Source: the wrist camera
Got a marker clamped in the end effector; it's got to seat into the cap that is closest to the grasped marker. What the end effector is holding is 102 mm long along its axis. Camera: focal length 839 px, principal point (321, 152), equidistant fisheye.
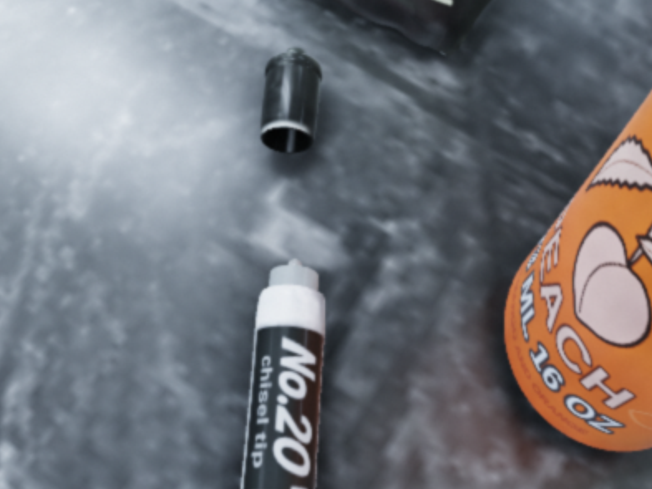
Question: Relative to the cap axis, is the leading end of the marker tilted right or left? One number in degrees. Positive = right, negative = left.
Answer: 0
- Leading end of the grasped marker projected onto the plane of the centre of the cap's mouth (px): (305, 138)
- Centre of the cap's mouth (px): (286, 140)
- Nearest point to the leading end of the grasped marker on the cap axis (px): (274, 261)
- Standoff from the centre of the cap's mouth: 0.0372 m
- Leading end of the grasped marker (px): (295, 259)
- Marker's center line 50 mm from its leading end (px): (281, 448)
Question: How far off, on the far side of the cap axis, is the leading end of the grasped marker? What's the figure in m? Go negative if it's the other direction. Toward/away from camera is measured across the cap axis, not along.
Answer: -0.0023
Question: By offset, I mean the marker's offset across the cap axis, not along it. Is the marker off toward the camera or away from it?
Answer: toward
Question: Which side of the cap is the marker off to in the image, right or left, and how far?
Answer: Right, 5.3 mm
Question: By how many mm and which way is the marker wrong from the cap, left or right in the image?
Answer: 5.3 mm right
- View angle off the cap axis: 59°
